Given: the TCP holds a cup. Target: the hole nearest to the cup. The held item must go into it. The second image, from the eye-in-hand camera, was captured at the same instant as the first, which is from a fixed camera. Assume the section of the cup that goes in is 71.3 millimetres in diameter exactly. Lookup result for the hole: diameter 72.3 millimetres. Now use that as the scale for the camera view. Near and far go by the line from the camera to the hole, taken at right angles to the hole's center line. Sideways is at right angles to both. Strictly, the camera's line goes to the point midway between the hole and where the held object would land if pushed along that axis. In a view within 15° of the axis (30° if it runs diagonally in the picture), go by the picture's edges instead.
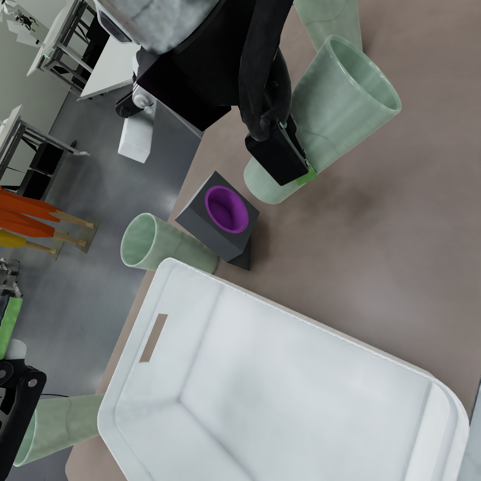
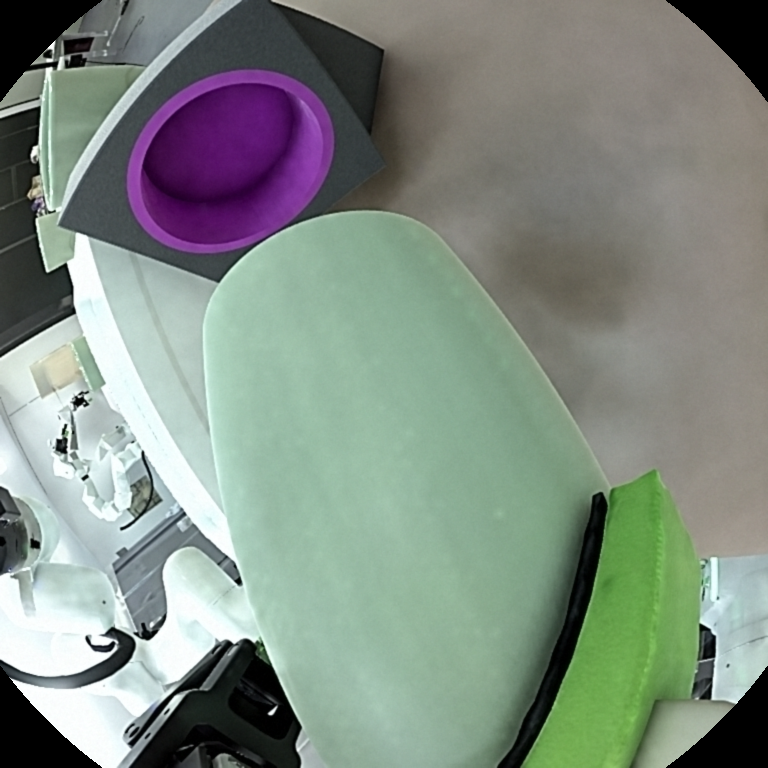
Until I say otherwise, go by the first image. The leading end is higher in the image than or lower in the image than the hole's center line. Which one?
Lower

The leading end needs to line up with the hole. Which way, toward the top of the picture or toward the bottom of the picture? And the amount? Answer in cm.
Up, 0.45 cm

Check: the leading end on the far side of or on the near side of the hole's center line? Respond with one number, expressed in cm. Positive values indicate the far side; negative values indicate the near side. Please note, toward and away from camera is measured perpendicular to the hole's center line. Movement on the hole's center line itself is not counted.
0.46

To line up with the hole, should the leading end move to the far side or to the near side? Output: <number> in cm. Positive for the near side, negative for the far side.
0.46

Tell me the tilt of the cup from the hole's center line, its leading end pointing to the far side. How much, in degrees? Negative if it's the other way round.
6.7

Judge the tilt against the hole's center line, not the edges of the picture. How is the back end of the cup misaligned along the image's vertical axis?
Tilted up

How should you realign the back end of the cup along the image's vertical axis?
Tilt it down
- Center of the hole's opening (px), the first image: (228, 208)
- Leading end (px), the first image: (264, 183)
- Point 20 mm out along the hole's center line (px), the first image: (235, 202)
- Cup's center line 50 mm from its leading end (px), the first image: (287, 158)
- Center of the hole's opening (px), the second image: (235, 172)
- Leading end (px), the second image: (332, 313)
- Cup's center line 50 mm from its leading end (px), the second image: (410, 502)
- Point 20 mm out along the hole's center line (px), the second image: (248, 197)
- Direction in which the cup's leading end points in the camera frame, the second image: [-0.38, -0.86, 0.34]
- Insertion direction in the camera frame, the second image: [-0.50, -0.83, 0.23]
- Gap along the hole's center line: 7.47 cm
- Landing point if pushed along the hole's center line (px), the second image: (250, 172)
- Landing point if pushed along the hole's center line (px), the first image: (231, 209)
